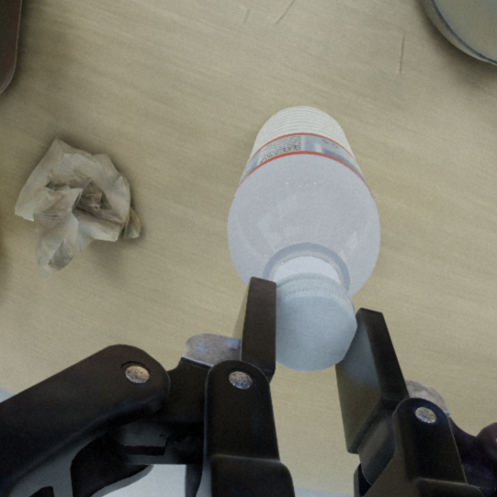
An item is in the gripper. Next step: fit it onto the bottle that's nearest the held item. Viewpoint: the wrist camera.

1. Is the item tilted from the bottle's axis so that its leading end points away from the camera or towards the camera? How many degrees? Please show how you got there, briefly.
If it were straight, the item would be seen about 35° from end-on
It's seen about 30° from end-on
Its back end leans 35 - 30 = 5° towards the camera, so its leading end points away from the camera
So: 5° away
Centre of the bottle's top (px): (306, 301)
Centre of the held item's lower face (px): (306, 314)
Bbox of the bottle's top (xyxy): [271, 270, 342, 329]
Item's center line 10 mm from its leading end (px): (308, 332)
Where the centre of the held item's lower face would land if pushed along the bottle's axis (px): (306, 301)
